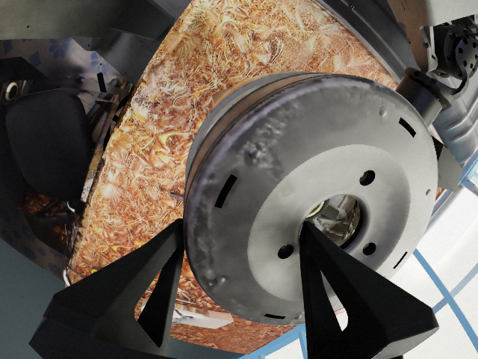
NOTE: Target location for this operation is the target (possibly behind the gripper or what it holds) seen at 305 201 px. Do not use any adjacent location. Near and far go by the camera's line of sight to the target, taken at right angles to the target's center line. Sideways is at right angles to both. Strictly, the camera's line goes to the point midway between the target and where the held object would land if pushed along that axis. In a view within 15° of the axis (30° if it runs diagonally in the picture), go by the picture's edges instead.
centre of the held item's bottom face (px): [317, 209]
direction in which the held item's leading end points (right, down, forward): [-0.12, -0.37, 0.92]
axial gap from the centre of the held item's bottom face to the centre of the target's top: 9 mm
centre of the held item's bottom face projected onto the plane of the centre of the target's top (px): [312, 201]
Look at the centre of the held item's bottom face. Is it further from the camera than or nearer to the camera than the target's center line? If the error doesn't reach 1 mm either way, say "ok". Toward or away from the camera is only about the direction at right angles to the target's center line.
further
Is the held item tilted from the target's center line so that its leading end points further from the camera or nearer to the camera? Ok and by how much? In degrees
2 degrees further
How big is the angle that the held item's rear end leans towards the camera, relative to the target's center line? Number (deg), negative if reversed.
2
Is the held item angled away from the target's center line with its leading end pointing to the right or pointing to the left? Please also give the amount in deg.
6 degrees left
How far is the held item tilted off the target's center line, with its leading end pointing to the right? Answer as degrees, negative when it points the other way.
-6
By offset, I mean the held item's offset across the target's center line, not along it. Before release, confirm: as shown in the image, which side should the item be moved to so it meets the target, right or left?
Left
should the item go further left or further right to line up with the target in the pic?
further left
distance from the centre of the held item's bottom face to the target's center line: 5 mm
